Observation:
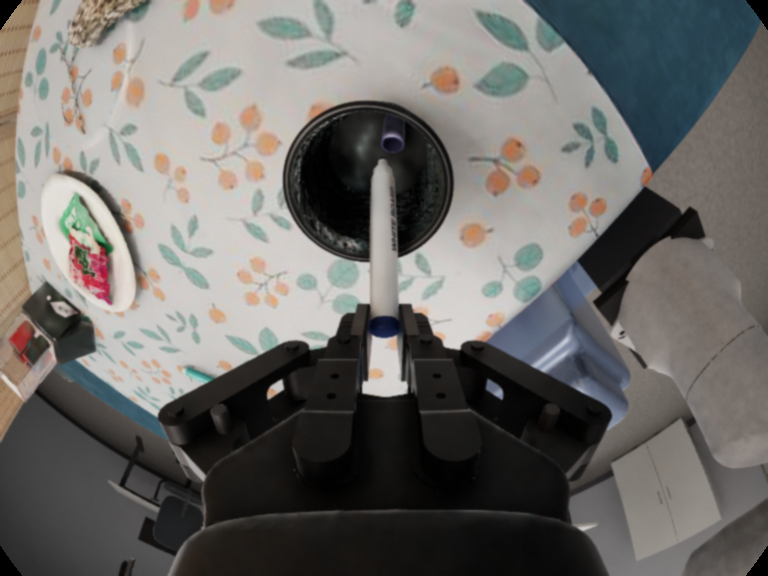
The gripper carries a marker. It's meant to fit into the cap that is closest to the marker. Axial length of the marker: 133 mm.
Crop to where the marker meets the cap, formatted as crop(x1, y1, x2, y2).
crop(330, 110, 430, 210)
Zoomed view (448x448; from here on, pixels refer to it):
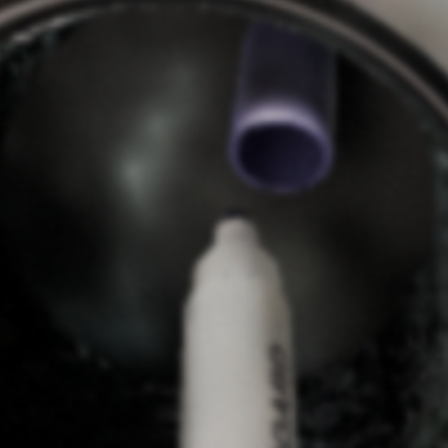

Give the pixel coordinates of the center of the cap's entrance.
(280, 156)

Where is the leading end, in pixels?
(235, 213)

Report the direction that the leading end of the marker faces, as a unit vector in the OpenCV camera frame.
[-0.01, -0.86, 0.52]

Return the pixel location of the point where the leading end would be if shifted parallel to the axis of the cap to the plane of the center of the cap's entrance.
(237, 197)

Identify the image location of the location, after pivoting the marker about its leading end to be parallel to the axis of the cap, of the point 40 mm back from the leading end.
(214, 406)

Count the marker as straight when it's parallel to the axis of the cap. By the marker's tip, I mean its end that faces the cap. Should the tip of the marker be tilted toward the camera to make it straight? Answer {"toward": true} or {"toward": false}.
{"toward": true}

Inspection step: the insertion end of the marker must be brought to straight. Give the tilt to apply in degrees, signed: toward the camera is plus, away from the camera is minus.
9°

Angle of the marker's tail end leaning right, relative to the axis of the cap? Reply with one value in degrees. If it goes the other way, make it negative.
4

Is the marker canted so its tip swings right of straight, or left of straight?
Left

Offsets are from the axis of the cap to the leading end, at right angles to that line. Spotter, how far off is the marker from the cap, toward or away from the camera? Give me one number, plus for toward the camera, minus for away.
-10.1 mm

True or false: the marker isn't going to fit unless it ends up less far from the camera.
True
